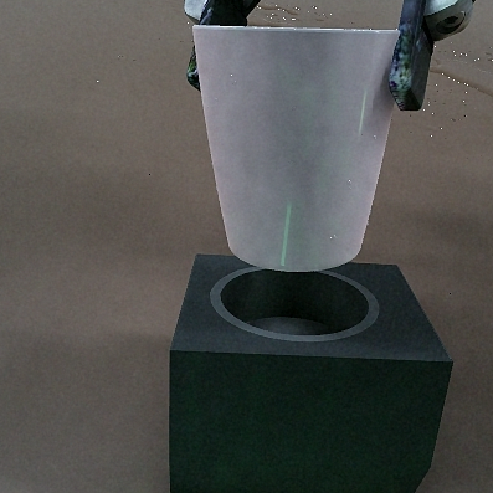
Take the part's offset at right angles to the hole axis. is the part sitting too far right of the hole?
no

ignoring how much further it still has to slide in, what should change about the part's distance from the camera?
make it farther

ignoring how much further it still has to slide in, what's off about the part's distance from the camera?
it's too close

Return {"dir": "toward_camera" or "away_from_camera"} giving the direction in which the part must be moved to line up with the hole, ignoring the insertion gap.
{"dir": "away_from_camera"}

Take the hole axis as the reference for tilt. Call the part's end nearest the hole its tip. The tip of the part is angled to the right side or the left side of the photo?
It is angled to the right side.
